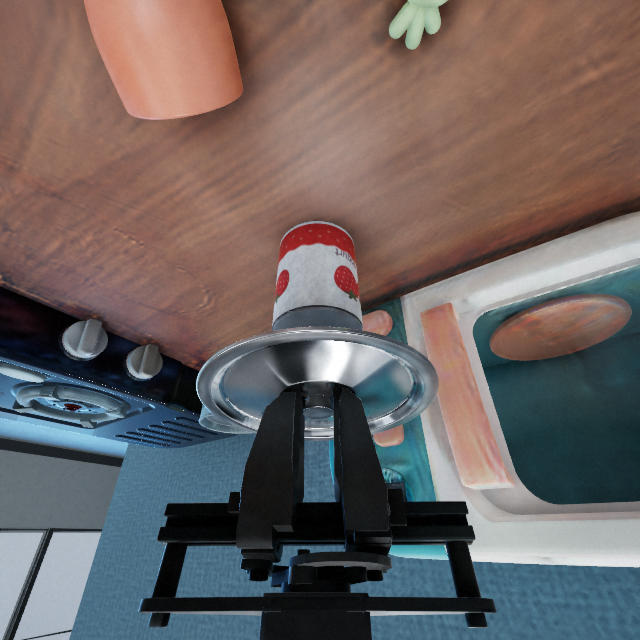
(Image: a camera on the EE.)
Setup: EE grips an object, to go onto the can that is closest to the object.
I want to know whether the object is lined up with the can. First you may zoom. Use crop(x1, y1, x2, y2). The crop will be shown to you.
crop(190, 210, 460, 480)
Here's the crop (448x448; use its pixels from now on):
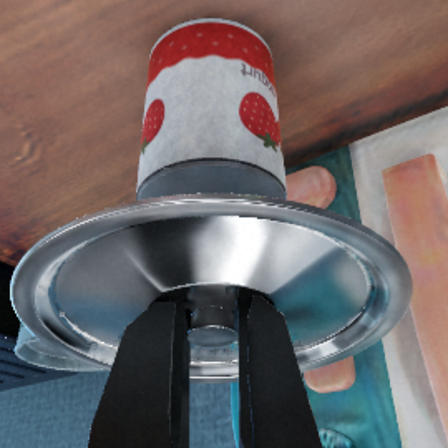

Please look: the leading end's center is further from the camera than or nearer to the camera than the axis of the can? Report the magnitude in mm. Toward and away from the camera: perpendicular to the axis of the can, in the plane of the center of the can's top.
Nearer, 3.9 mm

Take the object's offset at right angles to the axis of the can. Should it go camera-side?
No.

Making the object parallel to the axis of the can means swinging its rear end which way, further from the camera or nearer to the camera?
Further

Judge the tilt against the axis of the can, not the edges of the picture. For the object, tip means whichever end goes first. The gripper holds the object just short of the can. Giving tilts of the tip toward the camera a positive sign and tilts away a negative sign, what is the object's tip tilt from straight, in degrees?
-6°

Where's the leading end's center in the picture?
[212, 302]

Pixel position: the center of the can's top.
[211, 209]

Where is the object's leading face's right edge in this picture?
[374, 301]

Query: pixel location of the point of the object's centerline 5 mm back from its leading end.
[212, 320]

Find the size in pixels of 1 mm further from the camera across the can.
1.7

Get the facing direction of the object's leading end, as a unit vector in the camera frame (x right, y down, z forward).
[-0.01, -0.77, 0.63]

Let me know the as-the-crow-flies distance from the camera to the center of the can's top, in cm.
16.1 cm

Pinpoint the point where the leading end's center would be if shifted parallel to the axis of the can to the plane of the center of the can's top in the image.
[212, 202]
